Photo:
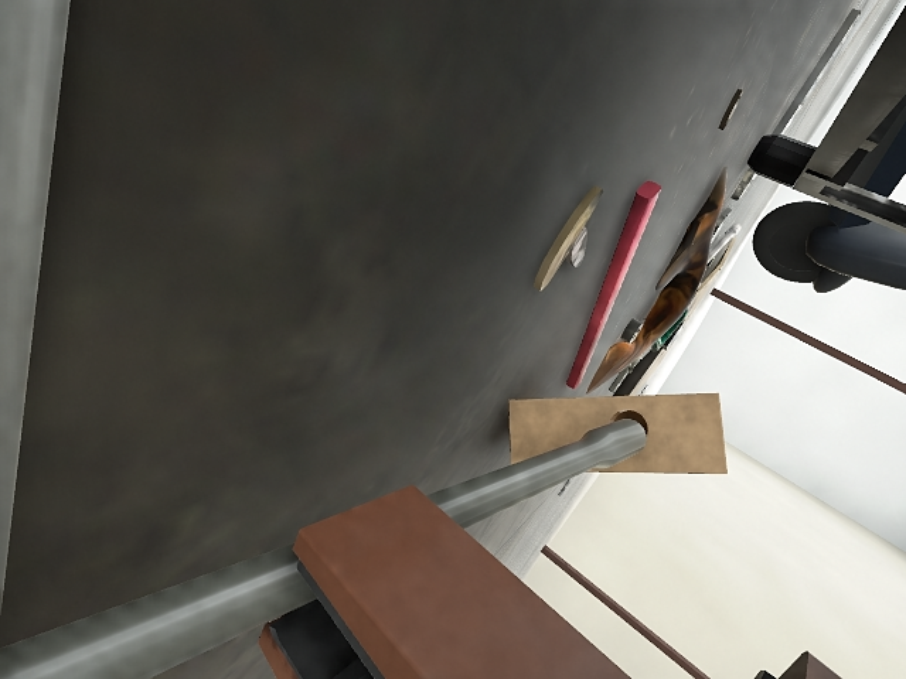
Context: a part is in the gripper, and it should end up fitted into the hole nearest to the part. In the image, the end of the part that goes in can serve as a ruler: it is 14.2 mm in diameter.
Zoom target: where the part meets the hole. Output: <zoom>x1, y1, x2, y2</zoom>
<zoom>530, 360, 680, 510</zoom>
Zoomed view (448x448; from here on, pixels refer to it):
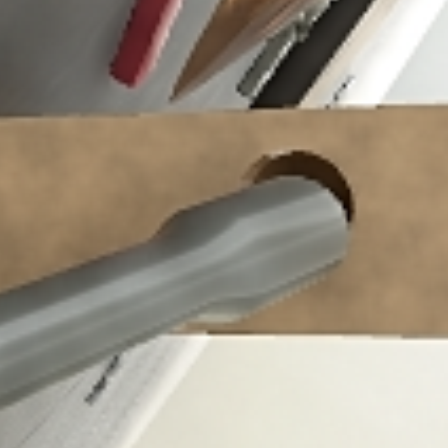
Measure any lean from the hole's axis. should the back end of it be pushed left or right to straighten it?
right
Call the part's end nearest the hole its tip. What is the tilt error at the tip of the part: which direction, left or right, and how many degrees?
Right, 20.0°
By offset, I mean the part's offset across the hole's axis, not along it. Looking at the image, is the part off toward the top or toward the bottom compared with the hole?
It's off toward the bottom of the image.
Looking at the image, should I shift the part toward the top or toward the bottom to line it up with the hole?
Shift it toward the top of the image.
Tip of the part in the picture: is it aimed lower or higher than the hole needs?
higher
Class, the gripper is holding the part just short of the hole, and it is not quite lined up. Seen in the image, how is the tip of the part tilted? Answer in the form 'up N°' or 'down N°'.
up 7.3°
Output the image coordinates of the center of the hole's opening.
(294, 205)
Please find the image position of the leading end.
(295, 228)
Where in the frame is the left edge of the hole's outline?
(235, 204)
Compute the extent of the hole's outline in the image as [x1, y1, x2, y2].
[235, 149, 354, 261]
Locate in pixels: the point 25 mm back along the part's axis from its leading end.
(217, 260)
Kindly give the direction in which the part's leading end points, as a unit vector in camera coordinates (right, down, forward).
[0.65, -0.01, 0.76]
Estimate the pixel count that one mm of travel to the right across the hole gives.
7.1
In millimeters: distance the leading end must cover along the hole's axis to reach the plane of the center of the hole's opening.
Unclear when looking along the axis: about 19 to 44 mm. A side view would settle it.
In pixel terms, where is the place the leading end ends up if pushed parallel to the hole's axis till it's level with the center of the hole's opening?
(300, 222)
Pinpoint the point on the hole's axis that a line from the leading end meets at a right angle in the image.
(289, 208)
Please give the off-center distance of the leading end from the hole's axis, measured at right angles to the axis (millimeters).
2.7
